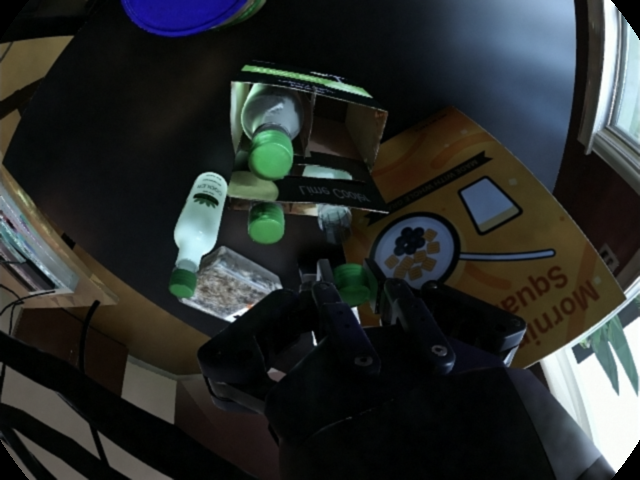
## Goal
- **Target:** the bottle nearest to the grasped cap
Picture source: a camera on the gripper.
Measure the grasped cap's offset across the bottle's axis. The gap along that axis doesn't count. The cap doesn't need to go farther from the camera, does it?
No, it doesn't.
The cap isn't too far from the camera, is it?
Yes, it is.
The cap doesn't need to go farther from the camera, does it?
No, it doesn't.
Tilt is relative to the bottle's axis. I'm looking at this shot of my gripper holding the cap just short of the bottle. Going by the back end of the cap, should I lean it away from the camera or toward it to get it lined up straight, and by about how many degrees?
Away from the camera, 5°
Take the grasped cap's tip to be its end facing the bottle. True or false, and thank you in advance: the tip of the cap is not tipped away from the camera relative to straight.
False
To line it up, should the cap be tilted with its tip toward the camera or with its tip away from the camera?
Tilt it 5° with its tip toward the camera.
